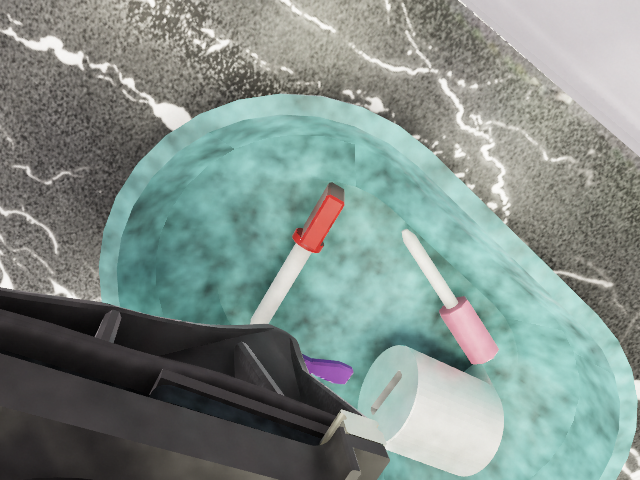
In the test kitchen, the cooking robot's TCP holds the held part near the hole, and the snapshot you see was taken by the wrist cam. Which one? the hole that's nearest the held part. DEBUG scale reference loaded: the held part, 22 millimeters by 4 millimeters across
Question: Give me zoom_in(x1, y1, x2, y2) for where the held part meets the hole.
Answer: zoom_in(310, 330, 450, 470)
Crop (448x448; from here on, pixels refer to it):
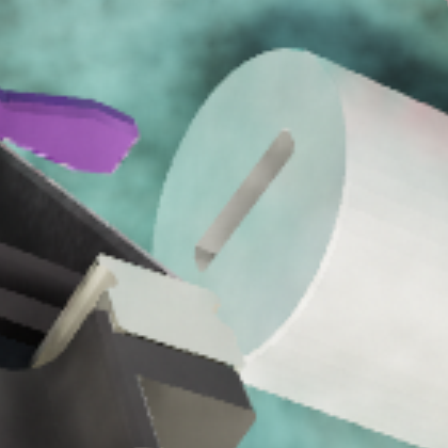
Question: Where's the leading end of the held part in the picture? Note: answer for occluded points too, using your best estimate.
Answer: (93, 193)
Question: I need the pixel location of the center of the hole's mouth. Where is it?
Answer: (243, 200)
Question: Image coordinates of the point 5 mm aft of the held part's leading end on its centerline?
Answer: (60, 178)
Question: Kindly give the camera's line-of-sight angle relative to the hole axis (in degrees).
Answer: 58
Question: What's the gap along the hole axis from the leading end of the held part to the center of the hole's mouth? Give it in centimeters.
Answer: 2.26 cm
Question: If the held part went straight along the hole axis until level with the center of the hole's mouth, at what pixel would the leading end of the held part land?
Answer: (239, 250)
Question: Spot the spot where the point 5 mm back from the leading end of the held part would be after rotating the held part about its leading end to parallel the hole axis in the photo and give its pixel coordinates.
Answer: (60, 180)
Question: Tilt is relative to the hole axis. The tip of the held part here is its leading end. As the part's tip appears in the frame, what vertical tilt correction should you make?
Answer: Tip tilted up
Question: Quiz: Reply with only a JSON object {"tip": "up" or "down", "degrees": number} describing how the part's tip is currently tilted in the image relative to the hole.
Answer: {"tip": "down", "degrees": 2}
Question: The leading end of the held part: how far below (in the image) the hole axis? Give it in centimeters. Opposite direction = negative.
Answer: 0.61
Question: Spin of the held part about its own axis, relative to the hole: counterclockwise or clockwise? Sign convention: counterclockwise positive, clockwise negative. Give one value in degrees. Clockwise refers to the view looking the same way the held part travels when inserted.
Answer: 3
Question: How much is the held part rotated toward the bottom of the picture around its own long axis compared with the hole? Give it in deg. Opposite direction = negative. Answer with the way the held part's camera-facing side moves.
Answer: -3
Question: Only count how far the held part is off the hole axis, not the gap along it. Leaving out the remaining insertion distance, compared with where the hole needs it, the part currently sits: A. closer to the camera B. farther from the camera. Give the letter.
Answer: A
